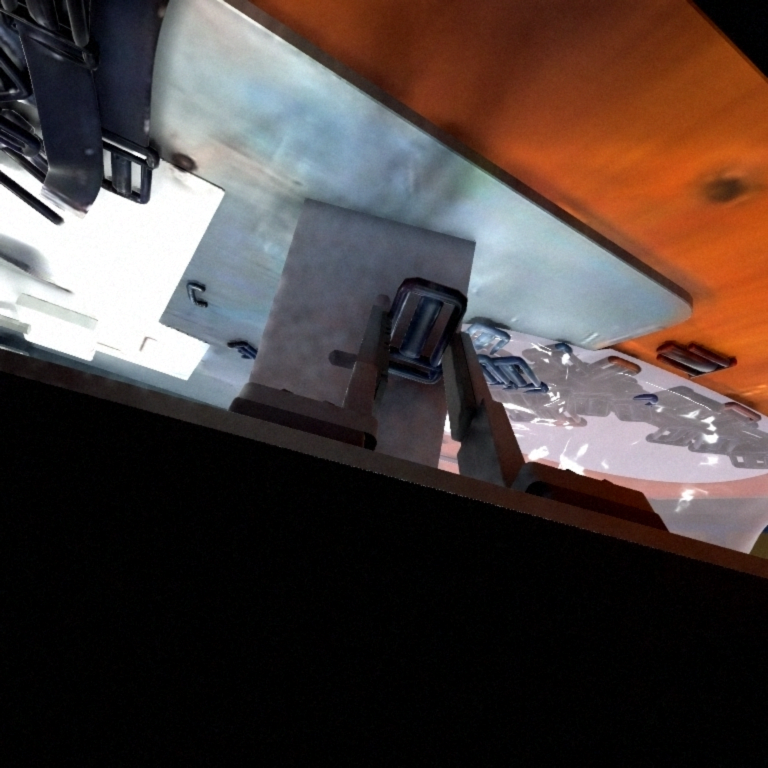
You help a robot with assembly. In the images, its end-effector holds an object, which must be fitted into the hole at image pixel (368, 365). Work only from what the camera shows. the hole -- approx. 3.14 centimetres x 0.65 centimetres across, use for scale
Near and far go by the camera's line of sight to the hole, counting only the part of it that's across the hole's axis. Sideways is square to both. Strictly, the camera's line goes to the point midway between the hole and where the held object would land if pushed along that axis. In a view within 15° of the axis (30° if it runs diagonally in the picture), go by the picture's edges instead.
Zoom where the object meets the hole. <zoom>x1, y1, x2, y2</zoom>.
<zoom>300, 250, 530, 480</zoom>
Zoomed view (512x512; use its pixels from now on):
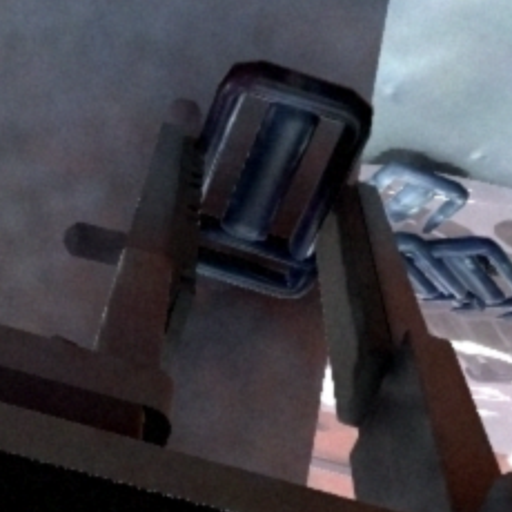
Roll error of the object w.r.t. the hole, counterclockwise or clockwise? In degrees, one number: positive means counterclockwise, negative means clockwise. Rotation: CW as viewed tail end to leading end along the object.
-2
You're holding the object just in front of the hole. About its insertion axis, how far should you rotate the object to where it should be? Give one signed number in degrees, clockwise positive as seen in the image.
-2°
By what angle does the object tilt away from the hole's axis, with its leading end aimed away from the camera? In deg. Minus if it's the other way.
-25
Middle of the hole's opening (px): x=151, y=256
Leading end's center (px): x=222, y=277
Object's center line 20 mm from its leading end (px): x=258, y=194
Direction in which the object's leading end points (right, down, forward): [-0.26, 0.65, 0.71]
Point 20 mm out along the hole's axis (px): x=165, y=213
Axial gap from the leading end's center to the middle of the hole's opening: 3.6 mm
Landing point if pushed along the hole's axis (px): x=219, y=283
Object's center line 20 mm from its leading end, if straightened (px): x=243, y=235
